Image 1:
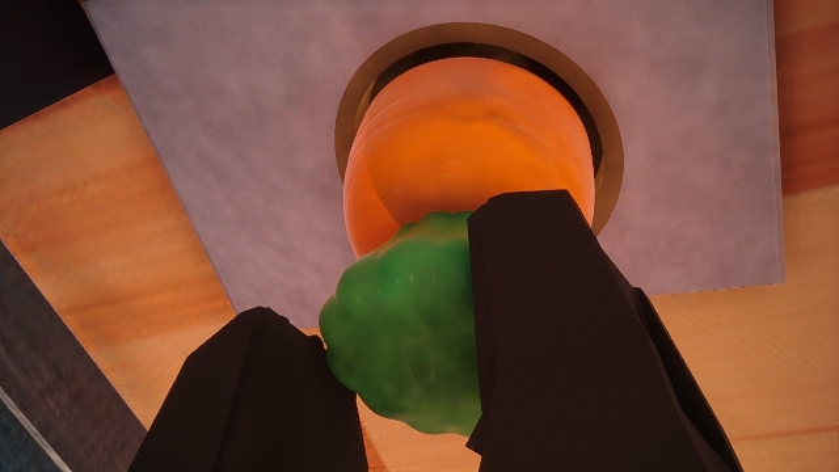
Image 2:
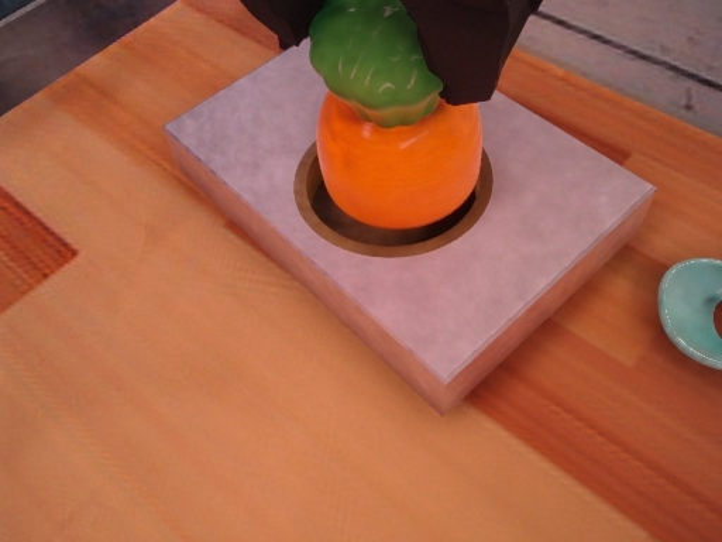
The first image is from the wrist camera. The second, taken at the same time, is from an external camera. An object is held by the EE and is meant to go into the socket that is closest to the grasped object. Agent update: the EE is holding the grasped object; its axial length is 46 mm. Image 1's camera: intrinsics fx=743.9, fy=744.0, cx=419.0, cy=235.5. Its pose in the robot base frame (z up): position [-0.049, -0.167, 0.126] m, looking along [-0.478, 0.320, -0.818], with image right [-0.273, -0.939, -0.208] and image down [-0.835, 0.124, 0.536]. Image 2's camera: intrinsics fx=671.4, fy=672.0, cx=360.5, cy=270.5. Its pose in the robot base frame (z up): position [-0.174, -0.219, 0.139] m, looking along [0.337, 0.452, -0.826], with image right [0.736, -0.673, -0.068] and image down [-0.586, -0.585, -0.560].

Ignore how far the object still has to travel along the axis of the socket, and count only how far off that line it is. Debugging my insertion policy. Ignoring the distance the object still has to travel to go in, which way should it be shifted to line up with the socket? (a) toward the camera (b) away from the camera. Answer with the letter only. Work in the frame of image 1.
b
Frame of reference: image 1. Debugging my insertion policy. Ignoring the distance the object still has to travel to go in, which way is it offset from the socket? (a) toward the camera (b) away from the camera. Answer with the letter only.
a
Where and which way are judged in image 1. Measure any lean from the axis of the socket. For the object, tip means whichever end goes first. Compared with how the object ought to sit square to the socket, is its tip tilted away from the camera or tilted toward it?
Toward it
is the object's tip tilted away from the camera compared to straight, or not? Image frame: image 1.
no
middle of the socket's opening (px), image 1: (471, 167)
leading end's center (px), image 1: (470, 164)
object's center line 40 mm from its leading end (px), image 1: (443, 345)
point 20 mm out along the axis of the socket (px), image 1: (450, 231)
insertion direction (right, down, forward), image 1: [0.21, -0.54, 0.82]
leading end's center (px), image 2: (400, 163)
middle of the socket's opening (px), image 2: (391, 175)
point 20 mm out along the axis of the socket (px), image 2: (389, 112)
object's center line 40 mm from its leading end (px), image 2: (388, 31)
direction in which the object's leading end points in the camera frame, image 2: [0.11, 0.47, 0.88]
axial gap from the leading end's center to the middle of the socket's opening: 3.3 mm
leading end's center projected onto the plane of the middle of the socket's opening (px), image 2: (401, 172)
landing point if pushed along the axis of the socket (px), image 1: (473, 154)
